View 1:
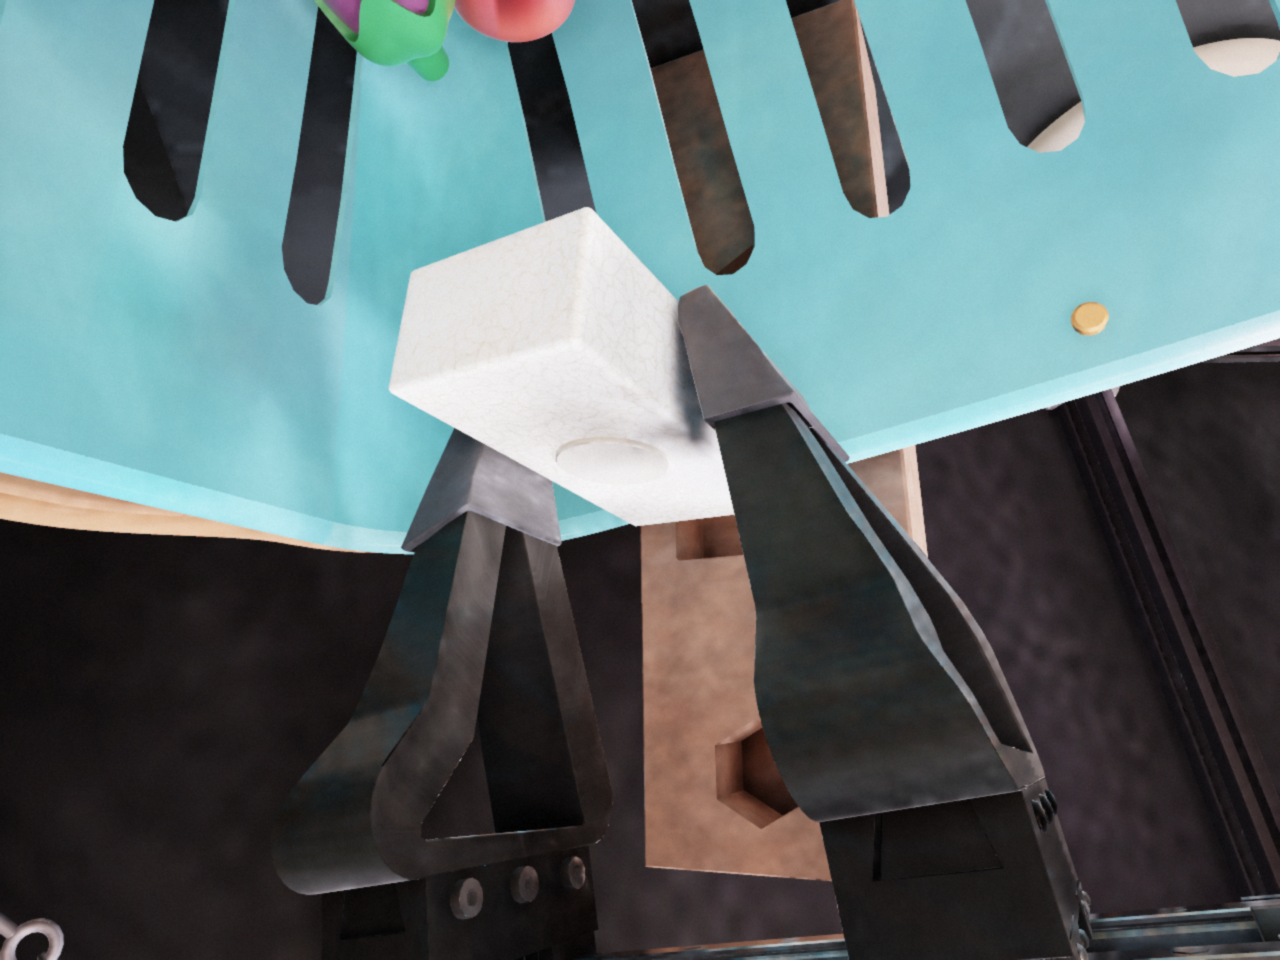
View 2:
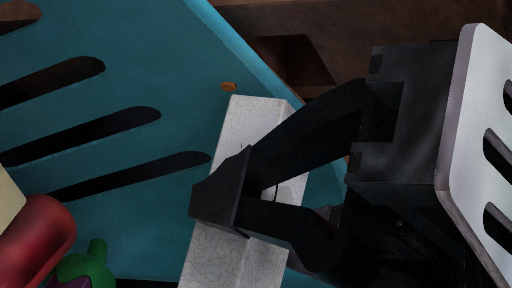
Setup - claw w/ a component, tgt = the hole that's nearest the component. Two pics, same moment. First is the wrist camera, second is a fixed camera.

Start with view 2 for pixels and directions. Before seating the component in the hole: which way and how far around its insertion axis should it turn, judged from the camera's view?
counterclockwise 1.5°
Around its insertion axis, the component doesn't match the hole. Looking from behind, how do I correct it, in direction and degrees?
Counter-clockwise by 1.5°
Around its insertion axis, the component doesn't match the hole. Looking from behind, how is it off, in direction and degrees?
Clockwise by 1.5°
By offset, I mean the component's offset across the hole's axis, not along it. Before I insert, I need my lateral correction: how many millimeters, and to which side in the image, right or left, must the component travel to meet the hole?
2.4 mm, right
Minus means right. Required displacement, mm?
-2.4 mm
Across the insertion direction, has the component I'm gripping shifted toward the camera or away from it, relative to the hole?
It has shifted away from the camera.
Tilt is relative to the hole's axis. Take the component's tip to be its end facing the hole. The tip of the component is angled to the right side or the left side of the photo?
It is angled to the right side.
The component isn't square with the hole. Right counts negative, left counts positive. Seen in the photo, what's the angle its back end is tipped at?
2.8°
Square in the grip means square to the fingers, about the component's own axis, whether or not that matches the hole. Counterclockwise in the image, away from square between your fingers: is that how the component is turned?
No
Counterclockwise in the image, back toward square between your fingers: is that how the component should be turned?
Yes
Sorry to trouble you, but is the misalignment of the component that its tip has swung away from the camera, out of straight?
No
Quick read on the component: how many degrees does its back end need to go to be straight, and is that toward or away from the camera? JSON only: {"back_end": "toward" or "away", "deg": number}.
{"back_end": "toward", "deg": 8.7}
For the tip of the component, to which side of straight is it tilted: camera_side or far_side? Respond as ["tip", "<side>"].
["tip", "camera_side"]
